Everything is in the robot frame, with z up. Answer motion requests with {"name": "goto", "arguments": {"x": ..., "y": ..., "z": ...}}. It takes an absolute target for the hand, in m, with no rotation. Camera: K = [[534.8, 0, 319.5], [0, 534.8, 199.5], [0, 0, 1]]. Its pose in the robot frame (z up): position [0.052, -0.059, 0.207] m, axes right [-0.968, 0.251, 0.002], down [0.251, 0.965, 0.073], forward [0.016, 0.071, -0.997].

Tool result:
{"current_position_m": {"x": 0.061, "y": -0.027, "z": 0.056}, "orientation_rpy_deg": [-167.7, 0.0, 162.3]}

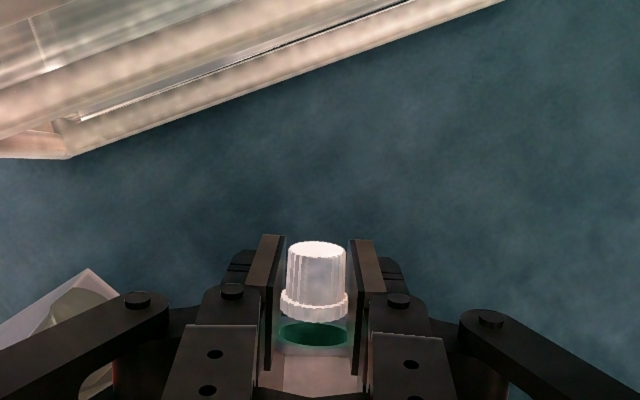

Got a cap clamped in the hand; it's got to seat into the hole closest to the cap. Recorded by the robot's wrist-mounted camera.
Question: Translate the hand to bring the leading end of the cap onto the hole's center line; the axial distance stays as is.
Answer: {"name": "goto", "arguments": {"x": 0.060, "y": -0.027, "z": 0.051}}
